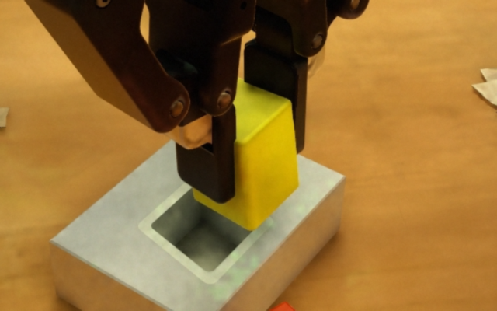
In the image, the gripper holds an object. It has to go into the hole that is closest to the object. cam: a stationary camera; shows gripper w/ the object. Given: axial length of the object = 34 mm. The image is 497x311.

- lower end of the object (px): [246, 194]
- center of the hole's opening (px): [205, 224]
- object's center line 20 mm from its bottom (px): [240, 144]
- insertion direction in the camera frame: [-0.03, 0.75, 0.66]
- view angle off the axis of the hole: 45 degrees
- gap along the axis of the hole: 10.6 mm
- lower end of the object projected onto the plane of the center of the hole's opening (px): [245, 216]
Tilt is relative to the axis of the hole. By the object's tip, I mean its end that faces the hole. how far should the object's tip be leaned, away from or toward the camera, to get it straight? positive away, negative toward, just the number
+7°
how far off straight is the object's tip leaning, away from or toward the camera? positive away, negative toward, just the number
-7°
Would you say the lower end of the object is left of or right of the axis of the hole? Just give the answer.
right
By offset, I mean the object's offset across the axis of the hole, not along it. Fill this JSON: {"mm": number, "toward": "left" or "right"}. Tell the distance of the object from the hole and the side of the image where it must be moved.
{"mm": 13.6, "toward": "left"}
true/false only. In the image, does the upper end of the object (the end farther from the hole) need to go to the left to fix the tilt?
false
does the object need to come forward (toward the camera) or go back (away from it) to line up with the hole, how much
forward, 4.0 mm
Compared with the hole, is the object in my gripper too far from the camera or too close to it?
It's too far from the camera.
